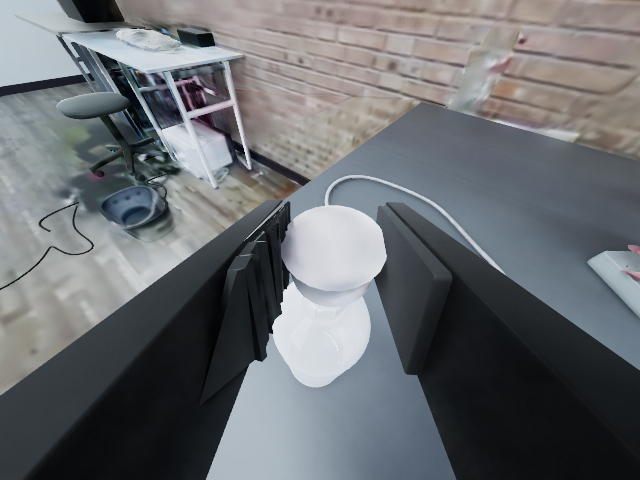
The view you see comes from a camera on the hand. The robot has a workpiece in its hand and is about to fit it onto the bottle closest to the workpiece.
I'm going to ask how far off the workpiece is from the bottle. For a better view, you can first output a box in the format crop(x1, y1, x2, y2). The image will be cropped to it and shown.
crop(250, 210, 420, 380)
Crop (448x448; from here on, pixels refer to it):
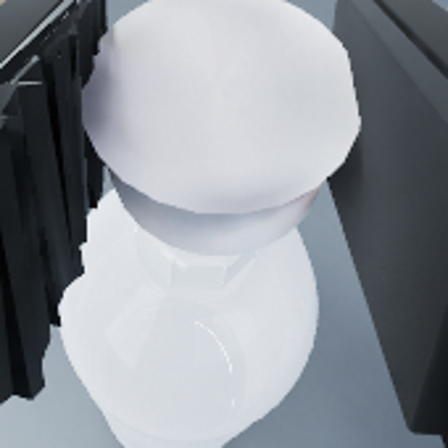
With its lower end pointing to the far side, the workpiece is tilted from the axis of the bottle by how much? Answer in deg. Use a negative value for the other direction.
1
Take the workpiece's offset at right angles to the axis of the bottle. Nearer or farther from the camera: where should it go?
farther
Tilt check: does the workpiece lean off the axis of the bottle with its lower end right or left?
right
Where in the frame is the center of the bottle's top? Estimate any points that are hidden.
[201, 203]
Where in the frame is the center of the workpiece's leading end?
[215, 151]
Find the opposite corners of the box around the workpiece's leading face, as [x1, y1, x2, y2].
[108, 68, 323, 256]
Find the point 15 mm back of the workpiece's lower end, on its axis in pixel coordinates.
[219, 90]
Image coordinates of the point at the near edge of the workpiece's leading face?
[198, 255]
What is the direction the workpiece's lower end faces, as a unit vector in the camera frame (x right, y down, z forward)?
[0.02, 0.62, 0.79]
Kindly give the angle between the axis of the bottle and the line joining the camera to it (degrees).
26°
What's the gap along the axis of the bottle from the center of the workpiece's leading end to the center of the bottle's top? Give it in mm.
29.5 mm
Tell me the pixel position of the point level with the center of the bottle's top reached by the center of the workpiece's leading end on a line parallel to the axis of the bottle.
[201, 230]
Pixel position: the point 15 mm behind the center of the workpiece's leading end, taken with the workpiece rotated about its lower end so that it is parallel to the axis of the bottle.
[226, 89]
